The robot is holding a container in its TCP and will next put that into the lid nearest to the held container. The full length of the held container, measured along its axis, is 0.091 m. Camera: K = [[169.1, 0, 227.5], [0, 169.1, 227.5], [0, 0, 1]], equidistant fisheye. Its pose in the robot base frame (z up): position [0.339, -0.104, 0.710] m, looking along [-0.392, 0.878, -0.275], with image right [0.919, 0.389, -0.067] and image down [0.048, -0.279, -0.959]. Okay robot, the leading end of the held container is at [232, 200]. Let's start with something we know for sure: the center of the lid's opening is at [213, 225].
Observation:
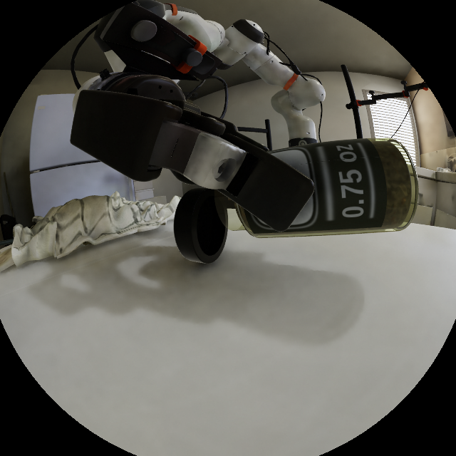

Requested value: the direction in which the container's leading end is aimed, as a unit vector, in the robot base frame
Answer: [-0.99, 0.11, -0.13]
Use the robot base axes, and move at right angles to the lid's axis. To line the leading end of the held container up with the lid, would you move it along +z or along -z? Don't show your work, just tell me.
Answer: -z
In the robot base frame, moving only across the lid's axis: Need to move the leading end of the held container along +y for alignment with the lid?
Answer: no
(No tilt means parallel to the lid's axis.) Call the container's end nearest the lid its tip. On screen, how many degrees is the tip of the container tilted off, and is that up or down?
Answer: 7°, down
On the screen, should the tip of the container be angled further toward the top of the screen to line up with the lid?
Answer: Yes
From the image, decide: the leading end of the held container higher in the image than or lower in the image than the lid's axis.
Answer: higher
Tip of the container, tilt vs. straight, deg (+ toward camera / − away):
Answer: -8°
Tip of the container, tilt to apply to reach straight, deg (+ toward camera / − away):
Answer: 8°
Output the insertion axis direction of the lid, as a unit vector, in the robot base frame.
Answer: [-1.00, 0.00, 0.01]
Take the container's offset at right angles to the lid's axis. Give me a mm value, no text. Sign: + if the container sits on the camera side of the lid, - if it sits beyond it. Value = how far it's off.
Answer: -2.3
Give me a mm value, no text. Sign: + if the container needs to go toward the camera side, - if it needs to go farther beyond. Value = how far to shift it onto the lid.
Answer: 2.3
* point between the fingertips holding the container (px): [307, 202]
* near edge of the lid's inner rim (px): [196, 227]
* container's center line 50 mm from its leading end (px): [324, 188]
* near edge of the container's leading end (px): [214, 198]
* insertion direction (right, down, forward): [-0.92, -0.05, 0.39]
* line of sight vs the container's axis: 61°
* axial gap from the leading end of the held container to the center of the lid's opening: 10.4 mm
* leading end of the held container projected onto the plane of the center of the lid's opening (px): [215, 200]
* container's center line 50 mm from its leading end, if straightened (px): [323, 202]
